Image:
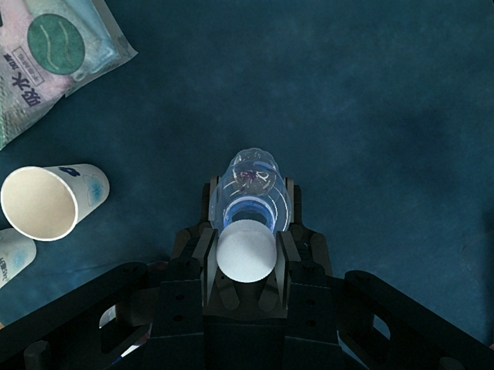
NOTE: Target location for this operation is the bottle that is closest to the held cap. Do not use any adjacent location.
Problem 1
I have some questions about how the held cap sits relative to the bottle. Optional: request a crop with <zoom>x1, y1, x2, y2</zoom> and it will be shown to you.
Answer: <zoom>160, 170, 290, 300</zoom>
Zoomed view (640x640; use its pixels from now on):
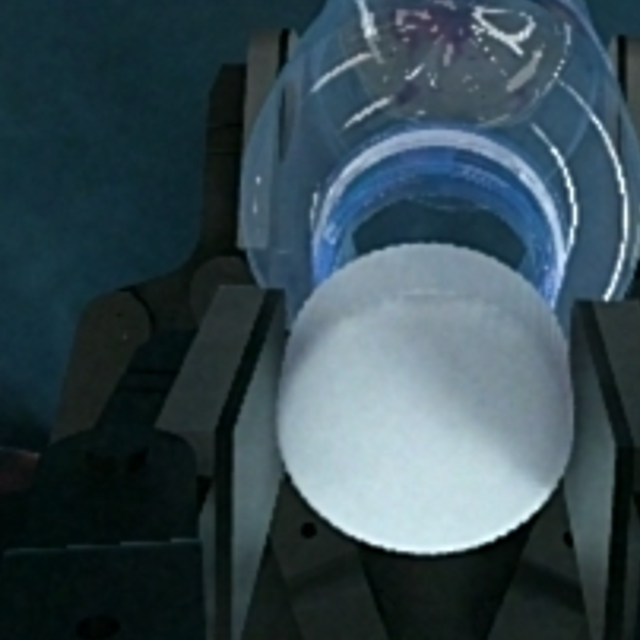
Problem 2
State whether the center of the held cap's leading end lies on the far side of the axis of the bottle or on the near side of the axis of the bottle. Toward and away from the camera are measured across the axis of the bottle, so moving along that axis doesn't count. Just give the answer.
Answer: far side
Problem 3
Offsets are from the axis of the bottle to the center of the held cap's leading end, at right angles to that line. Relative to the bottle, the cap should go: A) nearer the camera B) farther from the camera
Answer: A
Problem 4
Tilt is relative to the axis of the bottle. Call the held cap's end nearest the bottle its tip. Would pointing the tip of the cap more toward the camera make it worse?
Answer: Yes
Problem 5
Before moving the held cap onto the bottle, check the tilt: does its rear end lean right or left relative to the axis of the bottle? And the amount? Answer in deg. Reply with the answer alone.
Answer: 1° right
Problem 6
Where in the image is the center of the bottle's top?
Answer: [434, 293]
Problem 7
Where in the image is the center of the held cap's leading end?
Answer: [427, 372]
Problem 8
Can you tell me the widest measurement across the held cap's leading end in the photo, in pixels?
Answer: 286
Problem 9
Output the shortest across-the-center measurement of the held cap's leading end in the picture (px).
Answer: 252
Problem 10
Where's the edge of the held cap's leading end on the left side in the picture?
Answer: [284, 360]
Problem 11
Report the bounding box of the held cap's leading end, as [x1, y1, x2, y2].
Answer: [284, 241, 569, 495]
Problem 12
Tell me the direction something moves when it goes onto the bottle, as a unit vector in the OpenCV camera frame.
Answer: [0.04, -0.23, 0.97]
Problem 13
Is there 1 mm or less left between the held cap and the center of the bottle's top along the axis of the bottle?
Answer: no
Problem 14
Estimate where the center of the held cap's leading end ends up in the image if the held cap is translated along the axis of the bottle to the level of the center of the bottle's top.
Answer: [430, 333]
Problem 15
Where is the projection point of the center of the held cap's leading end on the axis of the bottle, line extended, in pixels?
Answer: [431, 330]
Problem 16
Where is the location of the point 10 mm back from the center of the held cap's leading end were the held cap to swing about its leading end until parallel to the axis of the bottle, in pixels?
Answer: [423, 413]
